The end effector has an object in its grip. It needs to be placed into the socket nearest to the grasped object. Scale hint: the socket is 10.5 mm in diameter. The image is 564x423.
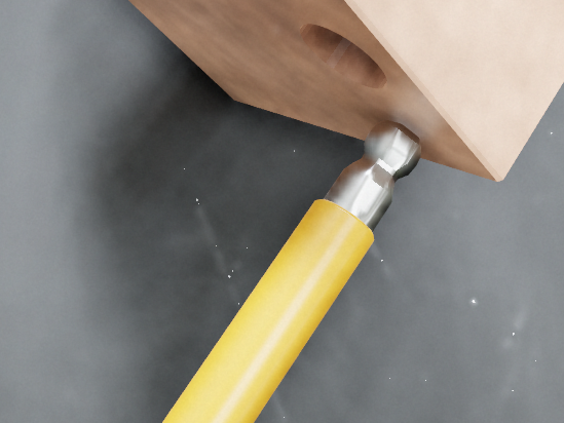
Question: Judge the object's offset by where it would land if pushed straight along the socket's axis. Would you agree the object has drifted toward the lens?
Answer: No
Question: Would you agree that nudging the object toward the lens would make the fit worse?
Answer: No
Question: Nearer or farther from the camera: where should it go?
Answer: nearer
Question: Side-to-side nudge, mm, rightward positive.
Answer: -9.7 mm
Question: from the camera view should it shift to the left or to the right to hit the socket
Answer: to the left
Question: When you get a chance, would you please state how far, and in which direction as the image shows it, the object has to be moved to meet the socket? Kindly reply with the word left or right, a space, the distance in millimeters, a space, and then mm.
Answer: left 9.7 mm
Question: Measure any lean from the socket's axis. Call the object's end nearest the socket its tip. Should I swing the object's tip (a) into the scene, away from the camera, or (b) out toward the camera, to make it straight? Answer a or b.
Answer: b
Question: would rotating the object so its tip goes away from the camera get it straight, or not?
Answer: no
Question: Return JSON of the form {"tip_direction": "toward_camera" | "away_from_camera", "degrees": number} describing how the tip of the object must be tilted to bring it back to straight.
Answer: {"tip_direction": "toward_camera", "degrees": 2.1}
